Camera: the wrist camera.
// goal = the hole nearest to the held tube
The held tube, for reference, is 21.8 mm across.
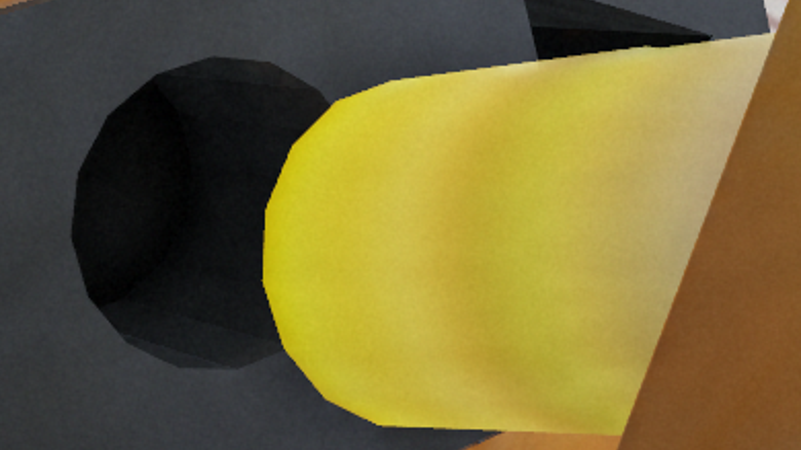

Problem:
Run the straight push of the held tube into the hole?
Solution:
No. Tilt the held tube's rear end 8.0° down in the image and 3.9° towards the camera, pivoting on its leading end. Then push it straight in.
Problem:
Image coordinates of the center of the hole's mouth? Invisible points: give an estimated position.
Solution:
(225, 213)
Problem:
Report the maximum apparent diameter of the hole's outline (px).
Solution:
320
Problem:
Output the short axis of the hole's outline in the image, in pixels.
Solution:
289
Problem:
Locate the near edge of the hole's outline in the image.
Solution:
(74, 183)
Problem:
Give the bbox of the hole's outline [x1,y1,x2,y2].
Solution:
[73, 58, 365, 369]
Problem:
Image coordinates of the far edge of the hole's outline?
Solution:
(364, 241)
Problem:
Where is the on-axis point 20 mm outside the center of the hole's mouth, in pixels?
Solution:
(356, 239)
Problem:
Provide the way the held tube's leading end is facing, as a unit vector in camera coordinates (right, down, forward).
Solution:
[-0.71, 0.08, 0.70]
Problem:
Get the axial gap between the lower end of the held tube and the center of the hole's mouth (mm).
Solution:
26.9
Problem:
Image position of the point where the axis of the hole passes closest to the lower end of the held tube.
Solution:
(407, 250)
